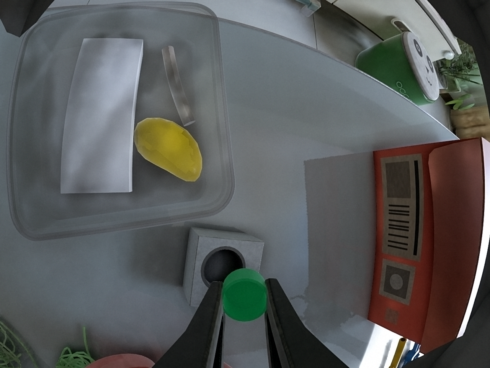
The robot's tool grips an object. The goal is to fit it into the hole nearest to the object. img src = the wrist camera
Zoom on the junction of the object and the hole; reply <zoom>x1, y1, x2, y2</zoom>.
<zoom>180, 210, 290, 320</zoom>
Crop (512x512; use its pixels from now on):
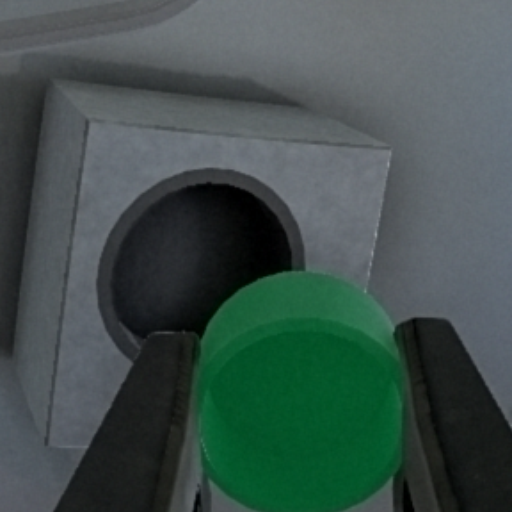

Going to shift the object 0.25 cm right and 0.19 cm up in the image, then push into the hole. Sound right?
No. That move goes the wrong way. Swing the object's rear end 22.0° right, pivoting on its leading end. Shift the object 0.25 cm left and 0.19 cm up in the image. Then guide it straight in.
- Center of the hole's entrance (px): [204, 278]
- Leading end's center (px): [299, 367]
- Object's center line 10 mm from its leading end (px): [301, 414]
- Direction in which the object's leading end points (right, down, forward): [-0.02, 0.00, 1.00]
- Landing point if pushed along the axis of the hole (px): [223, 290]
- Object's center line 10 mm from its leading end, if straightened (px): [341, 409]
